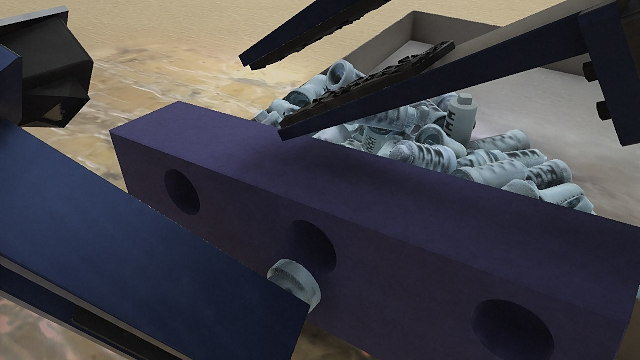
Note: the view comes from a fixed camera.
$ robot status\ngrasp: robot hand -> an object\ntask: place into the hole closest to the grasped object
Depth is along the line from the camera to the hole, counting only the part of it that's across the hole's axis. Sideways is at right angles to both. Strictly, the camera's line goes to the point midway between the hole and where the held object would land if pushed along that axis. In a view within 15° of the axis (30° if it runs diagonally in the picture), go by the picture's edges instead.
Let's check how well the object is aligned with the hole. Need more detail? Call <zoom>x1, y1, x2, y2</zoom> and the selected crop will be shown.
<zoom>210, 170, 400, 360</zoom>
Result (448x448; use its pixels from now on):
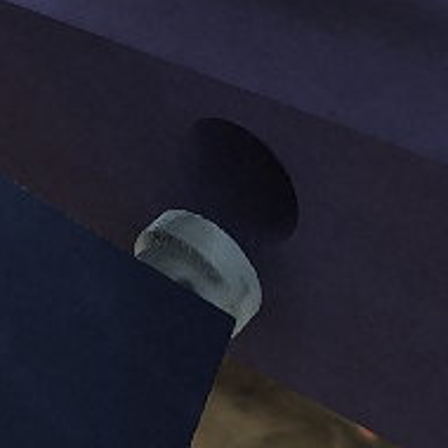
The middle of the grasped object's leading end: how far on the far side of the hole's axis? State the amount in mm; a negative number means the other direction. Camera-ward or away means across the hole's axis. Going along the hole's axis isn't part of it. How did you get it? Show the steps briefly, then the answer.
Leading end at (209, 262), hole at (236, 182)
Gap along the axis ≈ 3.0 mm
Pushed straight in, it lands at (223, 248)
Its miss has a component of 53.3 px further from the camera
Scale that way ≈ 4.5 px/mm
Offset = 53.3 / 4.5 = 11.8 mm
Answer: +11.8
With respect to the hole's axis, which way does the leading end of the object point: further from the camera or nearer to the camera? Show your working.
Leading end at (209, 262)
10 mm back along its center line: (159, 313)
If it were straight, that would be at (159, 309)
The difference has a component of 3.0 px further from the camera
At about 4.05 px/mm, that's 3.0 / 4.05 = 0.7 mm
Its back end leans asin(0.7 / 10) = 4° that way, so its leading end points nearer to the camera
Answer: nearer
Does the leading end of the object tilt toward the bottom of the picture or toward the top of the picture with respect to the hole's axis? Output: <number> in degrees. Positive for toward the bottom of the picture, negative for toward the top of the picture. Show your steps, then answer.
Leading end at (209, 262)
10 mm back along its center line: (159, 313)
If it were straight, that would be at (159, 309)
The difference has a component of 3.0 px toward the bottom of the picture
At about 8.1 px/mm, that's 3.0 / 8.1 = 0.4 mm
Its back end leans asin(0.4 / 10) = 2° that way, so its leading end points toward the top of the picture
Answer: -2
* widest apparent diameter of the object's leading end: 135 px
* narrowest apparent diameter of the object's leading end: 65 px
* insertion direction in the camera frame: [0.59, -0.44, 0.67]
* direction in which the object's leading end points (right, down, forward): [0.60, -0.51, 0.62]
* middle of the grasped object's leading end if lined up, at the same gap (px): (221, 196)
